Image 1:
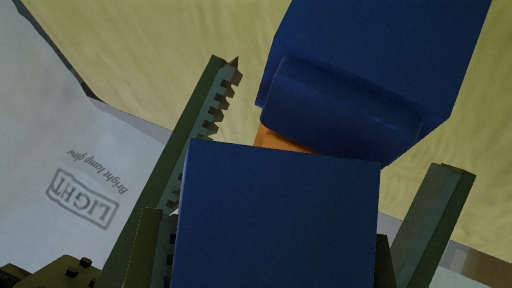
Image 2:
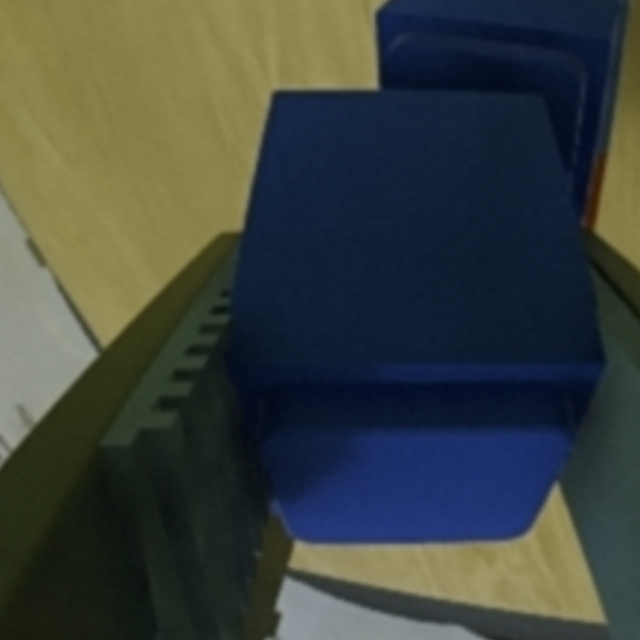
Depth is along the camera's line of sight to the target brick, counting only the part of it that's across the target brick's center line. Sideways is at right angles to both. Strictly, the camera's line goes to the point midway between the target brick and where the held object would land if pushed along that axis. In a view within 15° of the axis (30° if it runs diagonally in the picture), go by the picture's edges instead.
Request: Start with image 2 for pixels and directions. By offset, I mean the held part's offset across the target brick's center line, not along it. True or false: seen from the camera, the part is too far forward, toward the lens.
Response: False

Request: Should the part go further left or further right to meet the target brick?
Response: right

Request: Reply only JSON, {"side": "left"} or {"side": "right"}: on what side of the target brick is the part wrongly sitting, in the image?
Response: {"side": "left"}

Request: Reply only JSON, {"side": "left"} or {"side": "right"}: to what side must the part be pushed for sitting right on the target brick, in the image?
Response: {"side": "right"}

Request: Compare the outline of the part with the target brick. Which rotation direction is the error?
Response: Clockwise

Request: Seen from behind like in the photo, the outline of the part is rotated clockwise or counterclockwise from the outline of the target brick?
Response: clockwise

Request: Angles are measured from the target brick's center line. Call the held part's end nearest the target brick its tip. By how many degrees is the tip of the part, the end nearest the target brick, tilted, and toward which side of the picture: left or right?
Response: 20° to the left

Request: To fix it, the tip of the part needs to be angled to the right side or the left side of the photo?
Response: It needs to be angled to the right side.

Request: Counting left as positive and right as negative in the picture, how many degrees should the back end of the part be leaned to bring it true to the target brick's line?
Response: 20°
